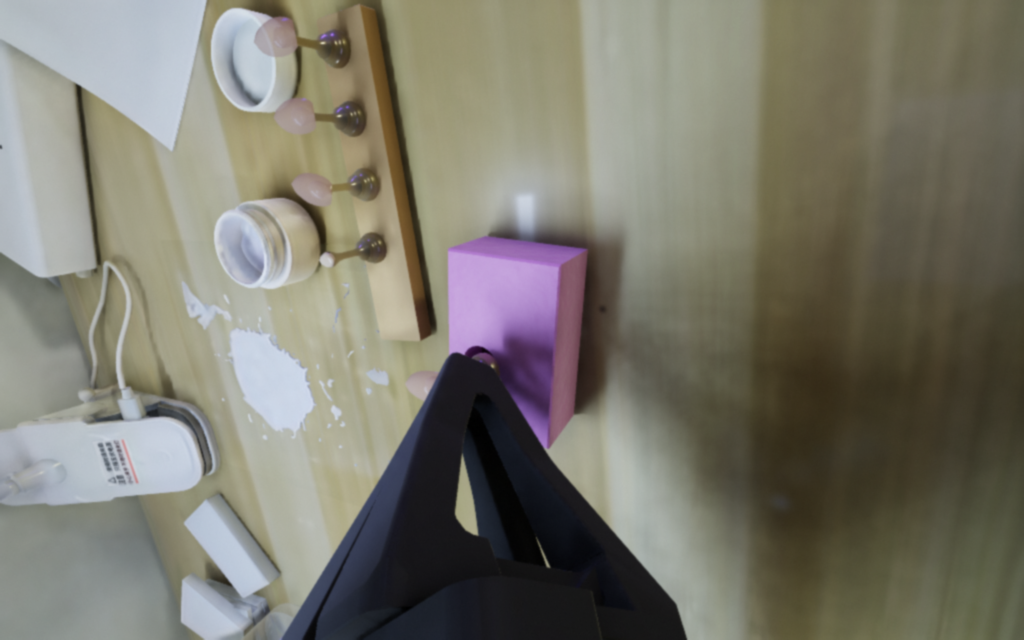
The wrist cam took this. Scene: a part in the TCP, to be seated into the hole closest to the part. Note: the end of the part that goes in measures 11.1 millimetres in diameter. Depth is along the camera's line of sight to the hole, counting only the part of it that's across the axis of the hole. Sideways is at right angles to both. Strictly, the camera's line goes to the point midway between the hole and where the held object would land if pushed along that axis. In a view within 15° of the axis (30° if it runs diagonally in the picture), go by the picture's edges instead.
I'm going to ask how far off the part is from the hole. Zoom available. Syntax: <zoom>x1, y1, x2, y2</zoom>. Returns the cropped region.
<zoom>400, 320, 550, 470</zoom>
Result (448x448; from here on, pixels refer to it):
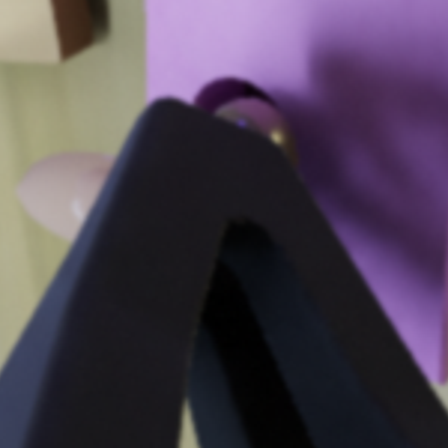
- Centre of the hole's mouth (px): (238, 130)
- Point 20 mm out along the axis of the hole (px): (133, 209)
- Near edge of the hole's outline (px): (274, 101)
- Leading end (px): (256, 151)
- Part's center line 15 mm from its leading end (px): (158, 180)

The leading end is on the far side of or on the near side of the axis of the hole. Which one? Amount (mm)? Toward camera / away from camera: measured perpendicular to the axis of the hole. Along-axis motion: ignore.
2.4 mm to the near side

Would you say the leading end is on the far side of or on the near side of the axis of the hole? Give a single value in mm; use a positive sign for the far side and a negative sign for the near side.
-2.4
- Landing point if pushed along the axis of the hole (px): (269, 140)
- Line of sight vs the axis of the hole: 38.0°
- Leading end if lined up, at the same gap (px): (225, 140)
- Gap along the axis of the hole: 2.8 mm
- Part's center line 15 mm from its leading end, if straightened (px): (179, 212)
